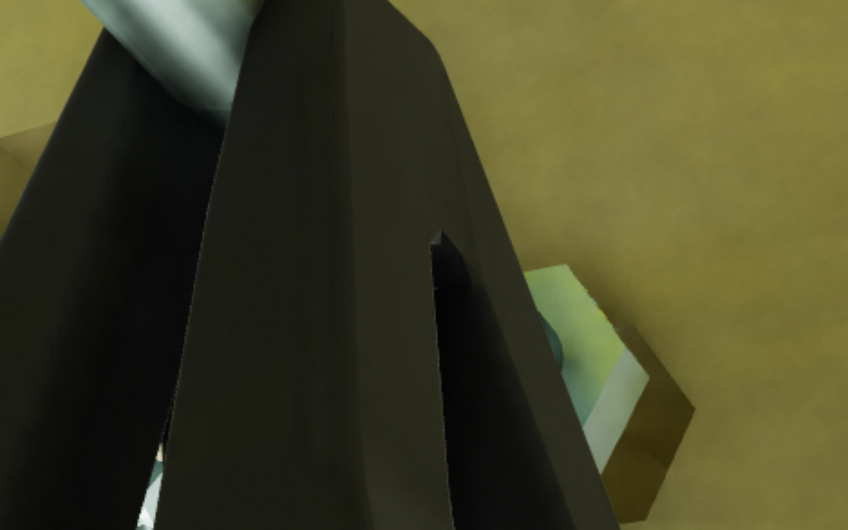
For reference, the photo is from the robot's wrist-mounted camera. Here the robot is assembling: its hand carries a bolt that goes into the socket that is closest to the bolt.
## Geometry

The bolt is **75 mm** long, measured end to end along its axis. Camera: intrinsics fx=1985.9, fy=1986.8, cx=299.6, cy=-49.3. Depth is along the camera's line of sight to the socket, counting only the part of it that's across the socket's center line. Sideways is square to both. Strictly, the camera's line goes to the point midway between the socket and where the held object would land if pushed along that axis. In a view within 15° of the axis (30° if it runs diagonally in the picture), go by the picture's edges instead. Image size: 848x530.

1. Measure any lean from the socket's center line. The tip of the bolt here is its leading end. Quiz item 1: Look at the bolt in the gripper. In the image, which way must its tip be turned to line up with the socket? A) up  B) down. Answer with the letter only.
A
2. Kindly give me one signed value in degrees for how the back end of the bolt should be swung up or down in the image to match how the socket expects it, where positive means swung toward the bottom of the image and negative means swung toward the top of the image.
+4°
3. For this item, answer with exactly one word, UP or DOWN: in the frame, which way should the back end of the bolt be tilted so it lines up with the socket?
DOWN
